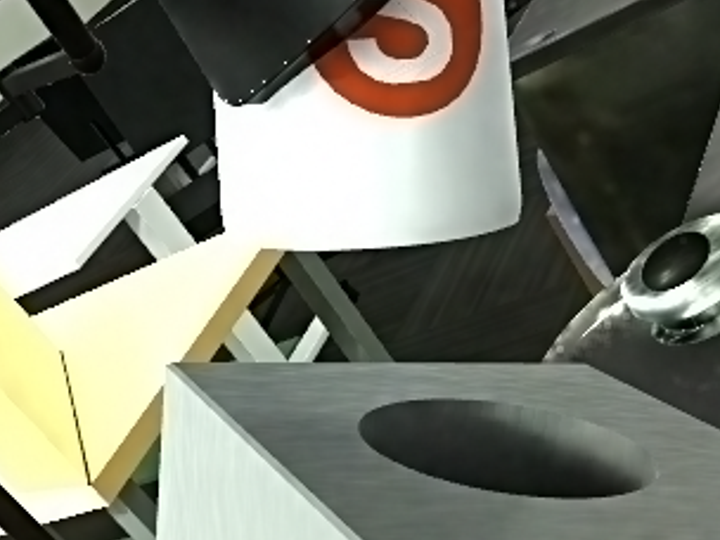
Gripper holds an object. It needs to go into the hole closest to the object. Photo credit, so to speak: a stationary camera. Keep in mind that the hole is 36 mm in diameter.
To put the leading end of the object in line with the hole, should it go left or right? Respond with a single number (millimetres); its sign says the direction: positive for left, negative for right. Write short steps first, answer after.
Leading end at (374, 229), hole at (509, 443)
Gap along the axis ≈ 21.2 mm
Pushed straight in, it lands at (355, 400)
Its miss has a component of 157.5 px left
Scale that way ≈ 8.18 px/mm
Offset = 157.5 / 8.18 = 19.3 mm
=> -19.3
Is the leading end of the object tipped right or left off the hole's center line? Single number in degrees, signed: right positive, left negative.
11
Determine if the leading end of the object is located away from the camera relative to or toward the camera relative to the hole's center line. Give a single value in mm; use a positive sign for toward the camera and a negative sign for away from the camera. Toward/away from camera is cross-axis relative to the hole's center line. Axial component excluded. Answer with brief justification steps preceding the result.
Leading end at (374, 229), hole at (509, 443)
Gap along the axis ≈ 21.2 mm
Pushed straight in, it lands at (355, 400)
Its miss has a component of 22.5 px away from the camera
Scale that way ≈ 2.31 px/mm
Offset = 22.5 / 2.31 = 9.7 mm
=> -9.7
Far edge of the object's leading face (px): (385, 211)
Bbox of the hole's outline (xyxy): [358, 399, 658, 498]
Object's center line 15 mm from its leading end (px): (364, 96)
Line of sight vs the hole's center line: 73 degrees
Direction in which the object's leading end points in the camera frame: [0.05, 0.93, 0.37]
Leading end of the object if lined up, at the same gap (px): (537, 265)
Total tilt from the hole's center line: 11 degrees
